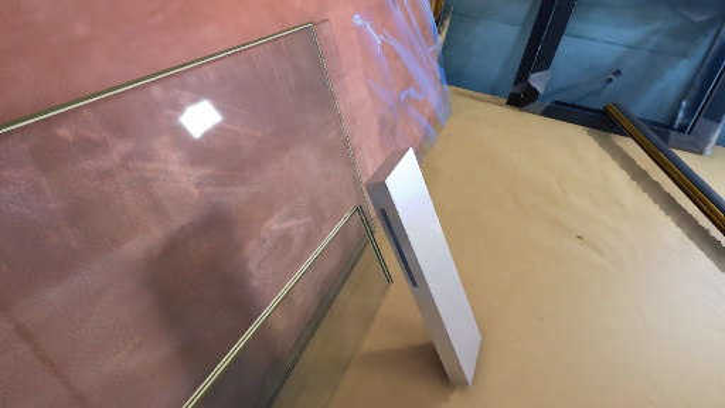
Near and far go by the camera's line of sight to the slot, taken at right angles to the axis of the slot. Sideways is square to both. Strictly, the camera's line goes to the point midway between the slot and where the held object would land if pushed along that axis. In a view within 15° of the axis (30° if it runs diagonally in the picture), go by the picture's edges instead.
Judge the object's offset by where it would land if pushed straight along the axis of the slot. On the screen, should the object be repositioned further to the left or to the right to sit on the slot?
It should be repositioned further to the right.
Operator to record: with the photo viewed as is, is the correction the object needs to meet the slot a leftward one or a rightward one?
Rightward
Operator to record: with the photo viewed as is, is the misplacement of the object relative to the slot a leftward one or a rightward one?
Leftward
